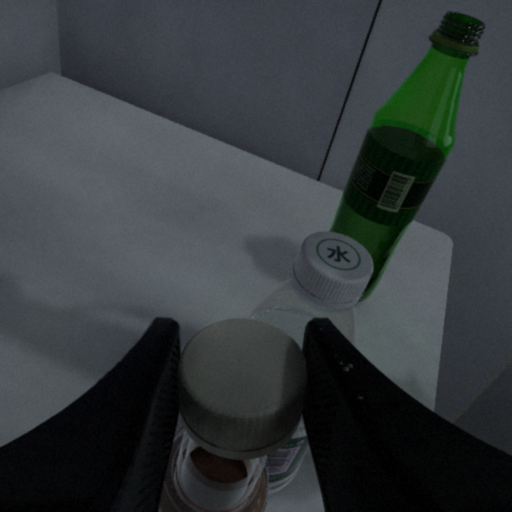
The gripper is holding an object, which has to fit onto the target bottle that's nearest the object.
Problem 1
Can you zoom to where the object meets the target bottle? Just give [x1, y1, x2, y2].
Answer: [90, 290, 300, 500]
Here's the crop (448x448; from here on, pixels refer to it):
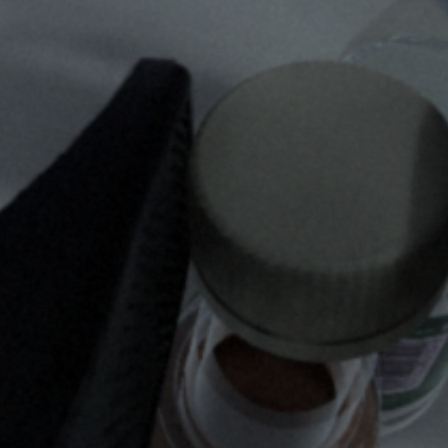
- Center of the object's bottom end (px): (322, 238)
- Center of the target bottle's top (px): (288, 332)
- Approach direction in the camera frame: [-0.21, 0.73, 0.65]
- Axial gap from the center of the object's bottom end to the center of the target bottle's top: 24 mm
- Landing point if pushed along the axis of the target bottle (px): (289, 331)

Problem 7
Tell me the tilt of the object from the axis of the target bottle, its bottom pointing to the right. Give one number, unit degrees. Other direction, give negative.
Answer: 10.1

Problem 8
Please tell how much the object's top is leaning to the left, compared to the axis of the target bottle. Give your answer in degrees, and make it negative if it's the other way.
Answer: 10.1

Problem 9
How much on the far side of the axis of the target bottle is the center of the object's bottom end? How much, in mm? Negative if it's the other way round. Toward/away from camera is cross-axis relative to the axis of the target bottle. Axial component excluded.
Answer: 0
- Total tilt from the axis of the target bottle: 10.4°
